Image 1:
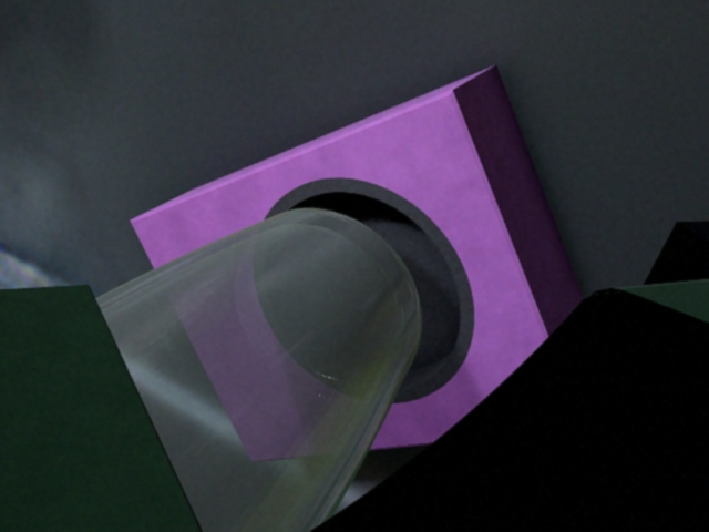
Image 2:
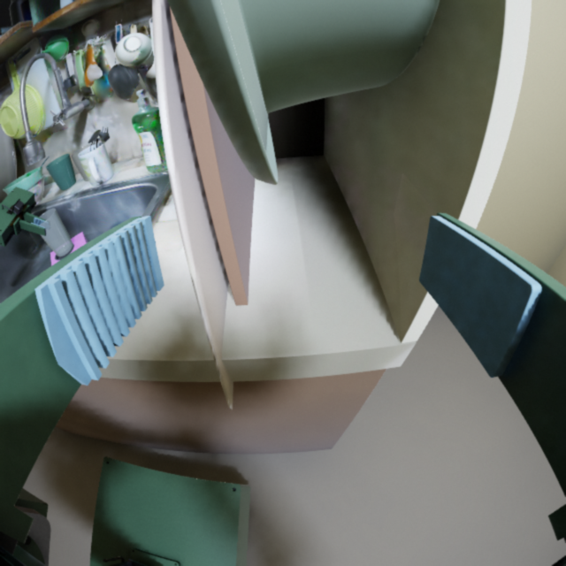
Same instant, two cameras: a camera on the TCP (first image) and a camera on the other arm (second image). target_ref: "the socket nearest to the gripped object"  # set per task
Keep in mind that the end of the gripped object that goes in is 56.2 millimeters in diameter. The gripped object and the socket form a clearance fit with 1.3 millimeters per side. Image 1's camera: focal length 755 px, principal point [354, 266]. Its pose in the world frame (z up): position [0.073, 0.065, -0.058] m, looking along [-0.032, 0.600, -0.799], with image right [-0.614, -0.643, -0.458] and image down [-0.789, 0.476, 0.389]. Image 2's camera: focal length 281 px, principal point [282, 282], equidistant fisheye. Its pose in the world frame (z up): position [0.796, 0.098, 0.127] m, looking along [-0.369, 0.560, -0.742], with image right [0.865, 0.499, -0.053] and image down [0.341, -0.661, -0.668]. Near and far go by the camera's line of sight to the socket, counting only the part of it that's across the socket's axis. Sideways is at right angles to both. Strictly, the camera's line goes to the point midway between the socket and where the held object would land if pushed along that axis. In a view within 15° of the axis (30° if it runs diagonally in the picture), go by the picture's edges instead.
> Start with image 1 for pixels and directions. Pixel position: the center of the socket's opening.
[356, 296]
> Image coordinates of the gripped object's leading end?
[331, 299]
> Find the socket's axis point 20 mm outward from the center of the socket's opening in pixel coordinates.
[319, 330]
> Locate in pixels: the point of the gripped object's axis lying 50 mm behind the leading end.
[226, 400]
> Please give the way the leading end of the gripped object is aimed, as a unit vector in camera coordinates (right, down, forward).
[0.43, -0.39, 0.81]
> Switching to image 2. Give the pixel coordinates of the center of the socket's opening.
[64, 251]
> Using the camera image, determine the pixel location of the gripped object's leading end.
[65, 249]
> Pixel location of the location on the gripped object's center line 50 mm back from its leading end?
[56, 235]
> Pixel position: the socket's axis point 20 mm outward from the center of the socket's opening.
[60, 245]
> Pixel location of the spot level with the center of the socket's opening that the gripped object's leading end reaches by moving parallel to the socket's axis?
[66, 250]
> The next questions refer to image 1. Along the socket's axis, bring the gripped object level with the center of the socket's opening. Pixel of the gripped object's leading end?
[337, 294]
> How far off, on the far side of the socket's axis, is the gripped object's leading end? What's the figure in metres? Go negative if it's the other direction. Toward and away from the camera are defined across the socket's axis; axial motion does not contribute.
0.0043
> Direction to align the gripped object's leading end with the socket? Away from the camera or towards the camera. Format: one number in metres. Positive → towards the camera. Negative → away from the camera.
0.0043
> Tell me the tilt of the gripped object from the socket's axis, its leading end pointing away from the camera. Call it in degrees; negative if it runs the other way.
1.4
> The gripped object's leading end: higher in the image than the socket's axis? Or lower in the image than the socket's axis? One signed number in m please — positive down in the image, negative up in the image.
-0.0038
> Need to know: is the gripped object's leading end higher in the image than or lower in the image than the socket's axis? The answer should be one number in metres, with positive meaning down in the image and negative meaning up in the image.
-0.0038
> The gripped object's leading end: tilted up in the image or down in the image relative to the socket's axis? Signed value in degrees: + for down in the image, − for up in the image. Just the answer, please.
-1.4
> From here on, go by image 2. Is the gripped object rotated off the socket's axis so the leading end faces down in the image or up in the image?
Up
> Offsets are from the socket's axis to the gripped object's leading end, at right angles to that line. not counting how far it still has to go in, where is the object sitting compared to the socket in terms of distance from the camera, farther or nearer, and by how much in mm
nearer, 2.8 mm
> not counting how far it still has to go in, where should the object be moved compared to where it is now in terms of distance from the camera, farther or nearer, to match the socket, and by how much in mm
farther, 2.8 mm
